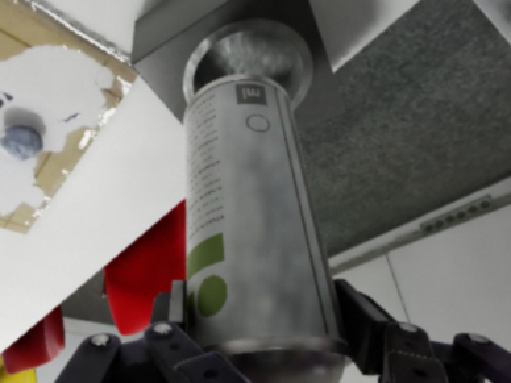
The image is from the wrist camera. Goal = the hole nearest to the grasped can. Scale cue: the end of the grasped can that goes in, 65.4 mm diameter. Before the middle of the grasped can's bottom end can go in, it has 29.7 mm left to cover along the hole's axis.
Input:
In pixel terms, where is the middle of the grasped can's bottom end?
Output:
(237, 122)
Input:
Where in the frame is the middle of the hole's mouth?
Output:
(247, 84)
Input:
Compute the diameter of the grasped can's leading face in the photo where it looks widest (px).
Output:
110 px
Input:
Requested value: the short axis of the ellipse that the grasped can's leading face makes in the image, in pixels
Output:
84 px
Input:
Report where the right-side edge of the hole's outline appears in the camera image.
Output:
(303, 72)
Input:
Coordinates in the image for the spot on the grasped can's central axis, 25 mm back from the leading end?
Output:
(241, 152)
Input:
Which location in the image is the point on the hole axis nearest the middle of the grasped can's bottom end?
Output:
(252, 116)
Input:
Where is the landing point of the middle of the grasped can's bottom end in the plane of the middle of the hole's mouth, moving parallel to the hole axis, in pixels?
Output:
(233, 90)
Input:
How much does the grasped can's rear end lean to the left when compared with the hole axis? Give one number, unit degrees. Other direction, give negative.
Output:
+0.5
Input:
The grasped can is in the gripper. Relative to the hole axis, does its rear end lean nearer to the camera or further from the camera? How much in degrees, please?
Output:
0.0°
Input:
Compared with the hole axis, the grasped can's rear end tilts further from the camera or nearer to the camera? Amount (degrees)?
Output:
0.0°
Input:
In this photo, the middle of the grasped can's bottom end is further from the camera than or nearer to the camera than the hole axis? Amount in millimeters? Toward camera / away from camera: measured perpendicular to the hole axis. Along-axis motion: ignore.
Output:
Further, 2.2 mm
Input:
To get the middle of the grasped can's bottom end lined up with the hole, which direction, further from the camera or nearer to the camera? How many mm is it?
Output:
Nearer, 2.2 mm
